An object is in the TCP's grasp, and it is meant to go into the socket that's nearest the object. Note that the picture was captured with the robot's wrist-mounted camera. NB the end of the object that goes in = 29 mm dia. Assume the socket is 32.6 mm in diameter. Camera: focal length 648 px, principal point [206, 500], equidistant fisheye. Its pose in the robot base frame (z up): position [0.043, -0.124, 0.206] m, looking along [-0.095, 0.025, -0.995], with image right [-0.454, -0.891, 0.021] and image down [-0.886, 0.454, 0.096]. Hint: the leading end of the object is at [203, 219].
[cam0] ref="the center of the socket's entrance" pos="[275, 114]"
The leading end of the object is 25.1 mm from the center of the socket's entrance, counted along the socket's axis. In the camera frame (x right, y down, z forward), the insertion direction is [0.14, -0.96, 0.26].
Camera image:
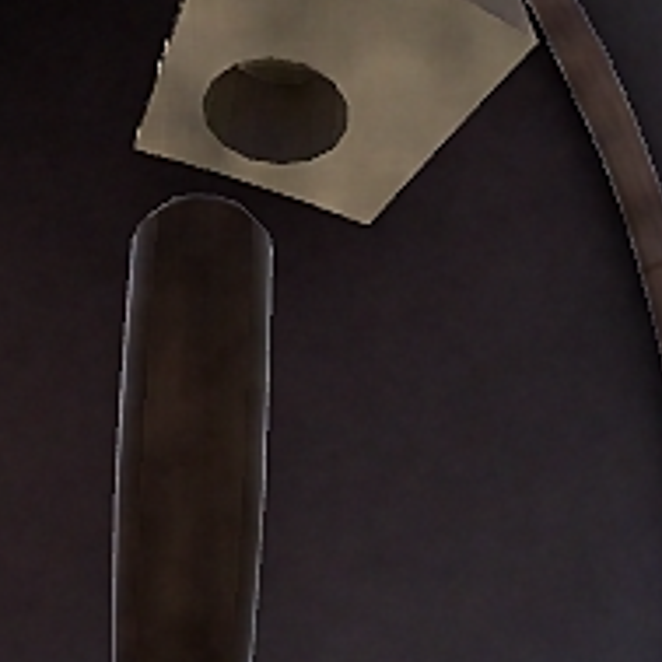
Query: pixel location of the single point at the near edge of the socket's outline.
[287, 58]

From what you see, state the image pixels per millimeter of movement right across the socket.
4.6

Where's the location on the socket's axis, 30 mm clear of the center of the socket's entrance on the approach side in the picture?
[262, 212]

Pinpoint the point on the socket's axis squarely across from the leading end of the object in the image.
[265, 194]

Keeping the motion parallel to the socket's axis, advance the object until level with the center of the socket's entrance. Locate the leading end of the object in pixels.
[218, 140]

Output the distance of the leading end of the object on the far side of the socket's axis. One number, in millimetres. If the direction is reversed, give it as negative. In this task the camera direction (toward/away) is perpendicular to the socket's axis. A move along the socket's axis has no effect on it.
11

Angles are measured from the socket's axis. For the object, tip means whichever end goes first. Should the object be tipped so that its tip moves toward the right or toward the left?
Its tip should move toward the right.

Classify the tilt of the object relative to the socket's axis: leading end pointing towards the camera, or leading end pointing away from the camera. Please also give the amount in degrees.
towards, 7.9°

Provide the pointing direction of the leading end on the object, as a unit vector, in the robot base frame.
[0.85, -0.49, -0.21]

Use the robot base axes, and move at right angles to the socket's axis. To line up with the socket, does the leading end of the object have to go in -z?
no

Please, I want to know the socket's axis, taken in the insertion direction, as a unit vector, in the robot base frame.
[0.76, -0.55, -0.34]
